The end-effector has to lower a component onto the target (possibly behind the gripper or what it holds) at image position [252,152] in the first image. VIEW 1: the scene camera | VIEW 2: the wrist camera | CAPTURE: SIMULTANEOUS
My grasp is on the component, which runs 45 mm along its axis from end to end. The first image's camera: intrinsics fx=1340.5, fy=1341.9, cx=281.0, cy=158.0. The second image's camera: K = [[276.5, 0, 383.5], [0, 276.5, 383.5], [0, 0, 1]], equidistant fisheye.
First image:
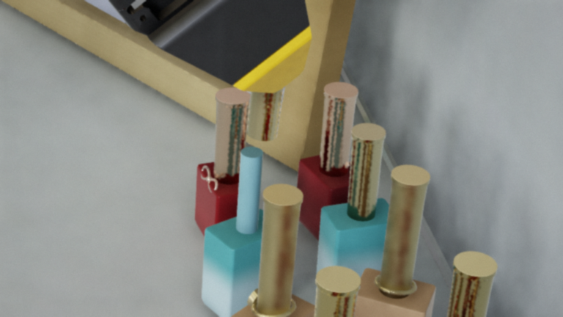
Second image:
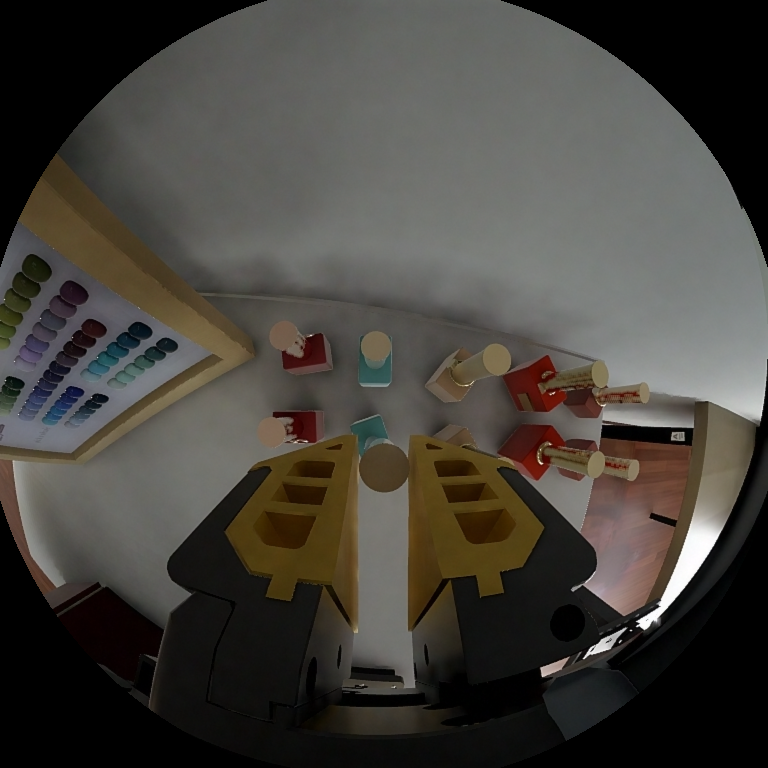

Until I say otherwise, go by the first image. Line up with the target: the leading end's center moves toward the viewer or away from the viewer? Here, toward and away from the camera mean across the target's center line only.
away
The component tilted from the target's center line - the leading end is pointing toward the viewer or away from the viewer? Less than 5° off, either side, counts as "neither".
neither
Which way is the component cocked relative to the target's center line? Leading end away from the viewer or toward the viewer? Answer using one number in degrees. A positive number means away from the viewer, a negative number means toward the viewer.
-2
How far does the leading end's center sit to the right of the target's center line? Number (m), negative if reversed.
+0.0035
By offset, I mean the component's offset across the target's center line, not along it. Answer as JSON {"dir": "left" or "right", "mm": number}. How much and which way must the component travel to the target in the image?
{"dir": "left", "mm": 3.5}
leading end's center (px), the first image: [261, 134]
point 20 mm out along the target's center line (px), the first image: [255, 109]
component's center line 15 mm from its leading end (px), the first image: [265, 101]
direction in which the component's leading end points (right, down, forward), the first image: [-0.11, 0.88, 0.47]
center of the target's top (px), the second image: [373, 453]
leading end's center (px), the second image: [381, 451]
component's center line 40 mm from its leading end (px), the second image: [384, 465]
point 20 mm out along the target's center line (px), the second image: [373, 460]
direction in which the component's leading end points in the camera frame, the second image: [-0.02, 0.14, 0.99]
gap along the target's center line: 0.0105 m
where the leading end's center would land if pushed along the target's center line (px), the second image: [381, 448]
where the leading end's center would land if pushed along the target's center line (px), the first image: [260, 156]
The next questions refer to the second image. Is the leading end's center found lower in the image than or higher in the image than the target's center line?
higher
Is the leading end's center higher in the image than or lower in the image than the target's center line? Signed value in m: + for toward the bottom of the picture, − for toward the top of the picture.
-0.0023
